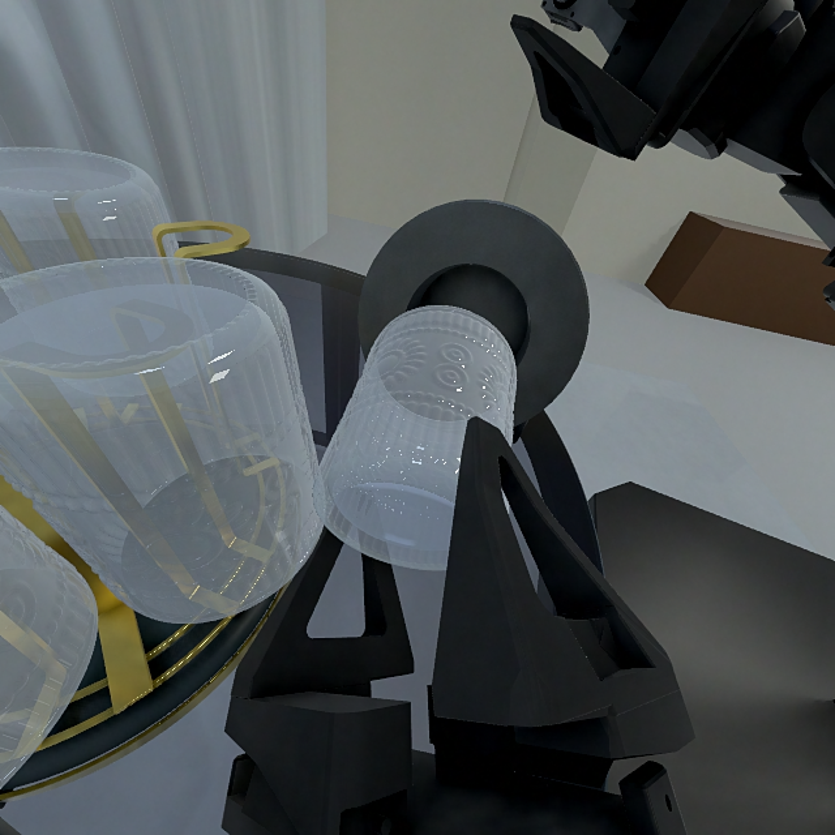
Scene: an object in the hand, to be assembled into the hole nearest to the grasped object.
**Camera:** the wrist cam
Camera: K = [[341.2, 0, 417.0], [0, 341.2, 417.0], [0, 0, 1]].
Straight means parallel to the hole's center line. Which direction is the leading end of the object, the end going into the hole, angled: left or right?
left

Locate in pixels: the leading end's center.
[441, 372]

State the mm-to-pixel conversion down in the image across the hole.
1.6

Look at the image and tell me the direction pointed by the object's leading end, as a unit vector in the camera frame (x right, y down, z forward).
[0.19, -0.68, 0.71]

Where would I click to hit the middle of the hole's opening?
[464, 332]

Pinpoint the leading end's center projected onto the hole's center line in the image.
[453, 348]

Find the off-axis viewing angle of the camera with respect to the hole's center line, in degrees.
12°

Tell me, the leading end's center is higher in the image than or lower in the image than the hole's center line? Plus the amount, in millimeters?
lower, 14 mm

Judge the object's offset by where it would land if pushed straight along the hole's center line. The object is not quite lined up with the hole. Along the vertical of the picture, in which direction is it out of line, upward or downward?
Downward

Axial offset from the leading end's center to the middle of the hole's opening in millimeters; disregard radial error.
Unclear when looking along the axis: roughly 36 to 60 mm. A side view would help.

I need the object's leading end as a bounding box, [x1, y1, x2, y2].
[373, 304, 515, 423]

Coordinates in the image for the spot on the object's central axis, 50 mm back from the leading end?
[425, 437]

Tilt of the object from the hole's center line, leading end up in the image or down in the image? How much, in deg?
up, 19°

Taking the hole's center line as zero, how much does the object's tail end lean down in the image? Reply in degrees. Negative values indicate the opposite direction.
+19
